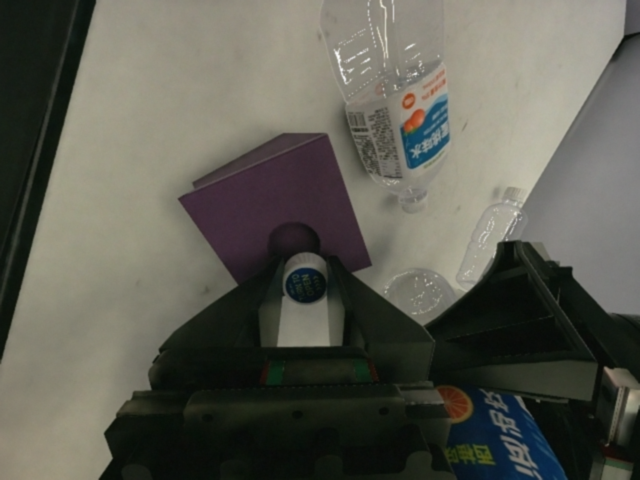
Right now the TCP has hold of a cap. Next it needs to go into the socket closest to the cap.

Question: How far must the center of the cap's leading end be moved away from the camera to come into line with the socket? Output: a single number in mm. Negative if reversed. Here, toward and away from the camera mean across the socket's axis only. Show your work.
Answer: Leading end at x=306, y=273, socket at x=293, y=246
Gap along the axis ≈ 4.1 mm
Pushed straight in, it lands at x=306, y=269
Its miss has a component of 22.3 px away from the camera
Scale that way ≈ 1.29 px/mm
Offset = 22.3 / 1.29 = 17.3 mm
Answer: -17.3
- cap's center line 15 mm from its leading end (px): x=306, y=285
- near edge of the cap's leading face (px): x=307, y=252
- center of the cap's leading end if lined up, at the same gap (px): x=293, y=249
